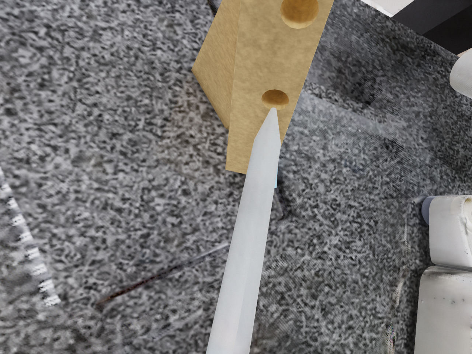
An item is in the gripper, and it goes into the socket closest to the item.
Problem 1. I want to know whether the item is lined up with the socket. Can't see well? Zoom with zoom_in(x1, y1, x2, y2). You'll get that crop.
zoom_in(200, 50, 360, 210)
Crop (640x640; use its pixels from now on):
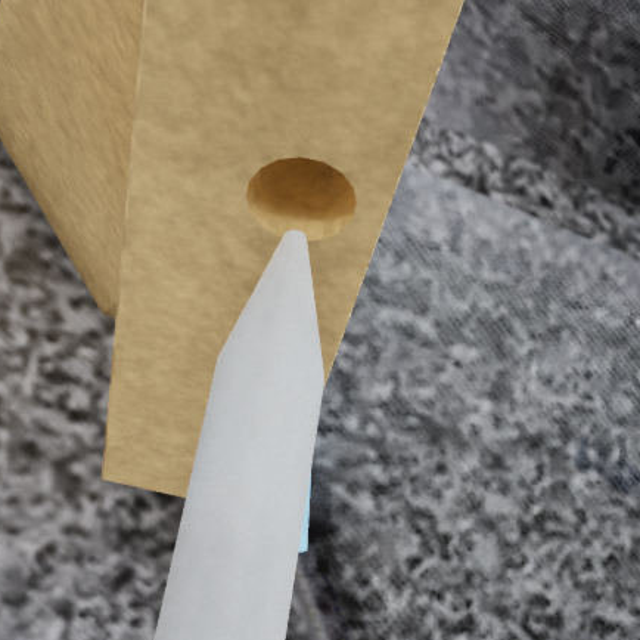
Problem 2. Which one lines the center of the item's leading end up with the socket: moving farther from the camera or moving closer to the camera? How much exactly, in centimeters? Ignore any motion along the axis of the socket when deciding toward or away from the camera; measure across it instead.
0.22 cm farther
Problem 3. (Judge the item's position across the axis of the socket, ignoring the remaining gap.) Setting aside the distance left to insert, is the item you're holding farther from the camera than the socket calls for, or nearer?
Nearer
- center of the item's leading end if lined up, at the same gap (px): (291,249)
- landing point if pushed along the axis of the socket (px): (304,189)
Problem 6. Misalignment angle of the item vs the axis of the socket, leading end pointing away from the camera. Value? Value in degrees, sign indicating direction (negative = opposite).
-1
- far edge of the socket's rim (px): (293,240)
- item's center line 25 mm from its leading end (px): (265,394)
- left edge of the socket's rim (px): (246,191)
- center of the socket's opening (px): (300,200)
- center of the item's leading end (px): (295,238)
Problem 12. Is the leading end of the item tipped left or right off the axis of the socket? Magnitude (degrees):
0°
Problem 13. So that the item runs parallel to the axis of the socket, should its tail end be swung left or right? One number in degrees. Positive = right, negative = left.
0
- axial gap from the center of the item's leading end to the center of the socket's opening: 0.90 cm
